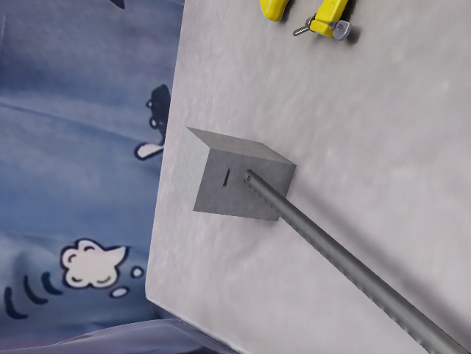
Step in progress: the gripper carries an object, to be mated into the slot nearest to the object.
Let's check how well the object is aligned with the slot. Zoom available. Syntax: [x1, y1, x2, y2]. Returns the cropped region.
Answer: [190, 120, 290, 220]
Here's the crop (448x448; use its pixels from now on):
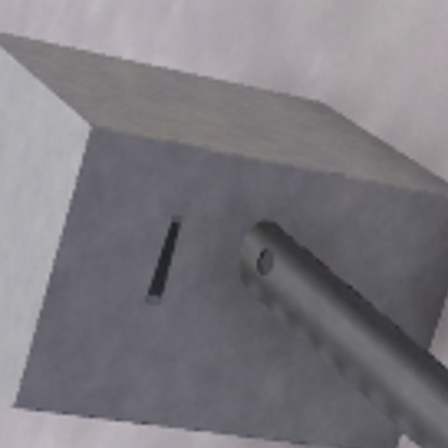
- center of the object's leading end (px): x=244, y=241
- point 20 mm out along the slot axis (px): x=217, y=309
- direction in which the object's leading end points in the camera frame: [-0.46, -0.42, 0.79]
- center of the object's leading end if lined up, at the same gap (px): x=200, y=293

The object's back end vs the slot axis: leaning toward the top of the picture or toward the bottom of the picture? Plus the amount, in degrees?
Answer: down, 6.1°

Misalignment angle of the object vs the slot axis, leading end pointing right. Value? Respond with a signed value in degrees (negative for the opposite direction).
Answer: -5.4
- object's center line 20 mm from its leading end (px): x=315, y=303
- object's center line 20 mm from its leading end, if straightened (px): x=303, y=291
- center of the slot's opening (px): x=166, y=260

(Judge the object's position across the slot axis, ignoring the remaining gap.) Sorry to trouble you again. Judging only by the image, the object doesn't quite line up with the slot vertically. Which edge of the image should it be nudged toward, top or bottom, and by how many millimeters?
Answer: Bottom, 6.8 mm

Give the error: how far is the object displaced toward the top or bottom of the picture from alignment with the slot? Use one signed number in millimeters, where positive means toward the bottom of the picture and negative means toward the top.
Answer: -6.8 mm
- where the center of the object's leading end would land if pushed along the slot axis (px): x=208, y=210
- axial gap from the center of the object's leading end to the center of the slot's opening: 13.8 mm
